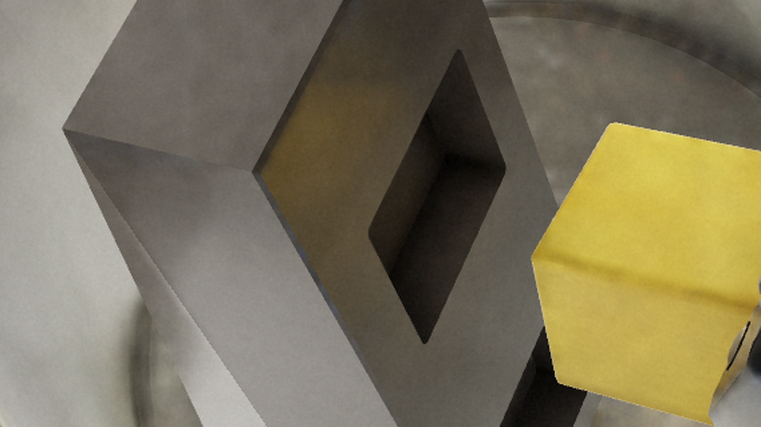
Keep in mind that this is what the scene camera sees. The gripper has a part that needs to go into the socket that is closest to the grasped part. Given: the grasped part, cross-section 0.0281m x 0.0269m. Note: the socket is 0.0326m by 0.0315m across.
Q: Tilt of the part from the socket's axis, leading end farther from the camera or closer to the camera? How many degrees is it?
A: farther, 1.0 degrees
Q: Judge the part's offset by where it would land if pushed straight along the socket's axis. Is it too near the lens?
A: No
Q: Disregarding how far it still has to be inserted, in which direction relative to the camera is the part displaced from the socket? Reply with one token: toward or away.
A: away
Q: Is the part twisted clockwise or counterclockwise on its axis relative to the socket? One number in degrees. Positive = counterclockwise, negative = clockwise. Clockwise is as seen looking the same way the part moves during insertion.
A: -11.3
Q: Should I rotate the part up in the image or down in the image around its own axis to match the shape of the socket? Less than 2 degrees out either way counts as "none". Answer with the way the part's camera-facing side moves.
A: down
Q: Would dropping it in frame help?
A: No
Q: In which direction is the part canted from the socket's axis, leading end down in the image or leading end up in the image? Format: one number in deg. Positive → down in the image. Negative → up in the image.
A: -0.2
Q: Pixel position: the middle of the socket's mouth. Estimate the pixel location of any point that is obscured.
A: (441, 199)
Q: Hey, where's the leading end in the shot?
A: (581, 252)
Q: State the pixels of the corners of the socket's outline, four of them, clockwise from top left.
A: (459, 44), (507, 169), (424, 347), (365, 233)
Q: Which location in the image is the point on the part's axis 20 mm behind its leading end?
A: (716, 284)
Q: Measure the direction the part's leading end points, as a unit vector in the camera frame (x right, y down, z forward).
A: [-0.83, -0.19, 0.52]
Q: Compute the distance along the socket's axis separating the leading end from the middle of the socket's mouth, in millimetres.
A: 19.8 mm
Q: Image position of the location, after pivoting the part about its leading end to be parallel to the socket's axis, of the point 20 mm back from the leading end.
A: (717, 283)
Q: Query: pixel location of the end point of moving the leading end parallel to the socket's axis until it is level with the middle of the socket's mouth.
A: (456, 223)
